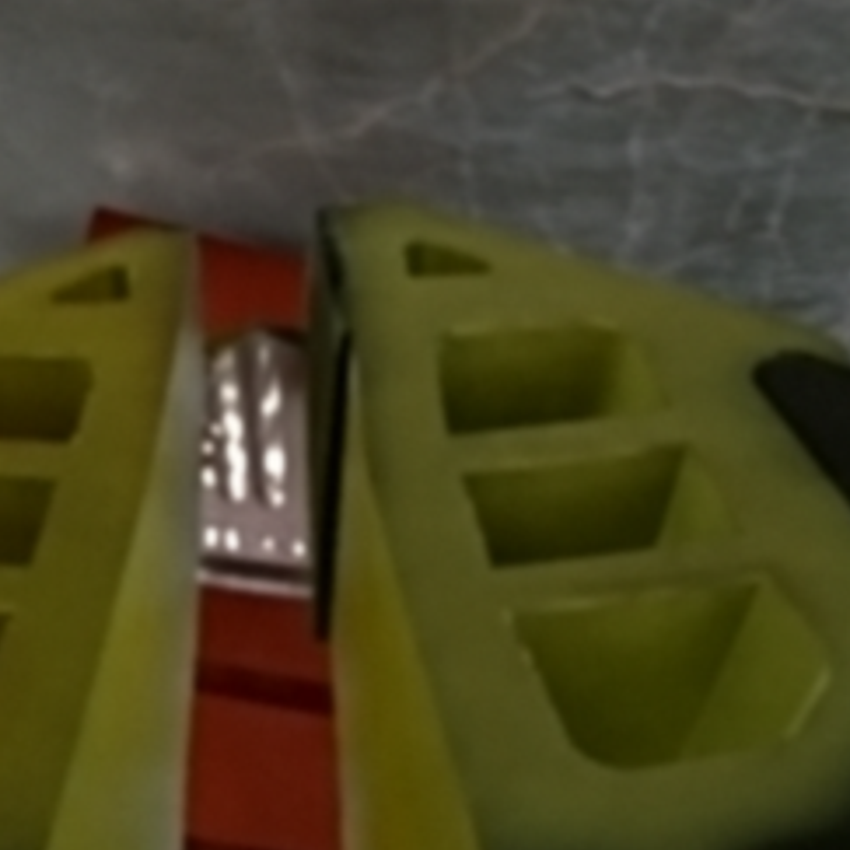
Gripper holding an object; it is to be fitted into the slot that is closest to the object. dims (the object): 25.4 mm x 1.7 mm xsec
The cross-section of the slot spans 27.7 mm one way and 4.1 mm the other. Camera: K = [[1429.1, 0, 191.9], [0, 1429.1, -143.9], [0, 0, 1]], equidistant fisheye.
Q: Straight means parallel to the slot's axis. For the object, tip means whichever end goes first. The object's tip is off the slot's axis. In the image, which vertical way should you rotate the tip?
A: Up

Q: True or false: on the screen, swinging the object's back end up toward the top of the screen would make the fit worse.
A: True

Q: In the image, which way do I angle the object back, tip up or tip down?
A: Tip up

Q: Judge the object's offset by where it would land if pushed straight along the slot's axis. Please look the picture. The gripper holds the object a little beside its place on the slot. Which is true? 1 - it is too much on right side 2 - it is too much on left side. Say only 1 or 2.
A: 2

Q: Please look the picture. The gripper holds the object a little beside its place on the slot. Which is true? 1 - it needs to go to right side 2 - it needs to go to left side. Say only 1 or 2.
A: 1

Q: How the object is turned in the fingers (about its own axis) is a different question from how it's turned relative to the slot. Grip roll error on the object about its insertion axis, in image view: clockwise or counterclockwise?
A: clockwise

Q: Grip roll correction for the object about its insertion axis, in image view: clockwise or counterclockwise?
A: counterclockwise

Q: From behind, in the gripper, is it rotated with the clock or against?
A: with

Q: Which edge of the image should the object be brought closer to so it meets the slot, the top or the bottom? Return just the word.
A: bottom

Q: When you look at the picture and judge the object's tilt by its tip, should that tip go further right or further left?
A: The tip should go further left.

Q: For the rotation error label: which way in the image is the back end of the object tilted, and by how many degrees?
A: Left, 15°
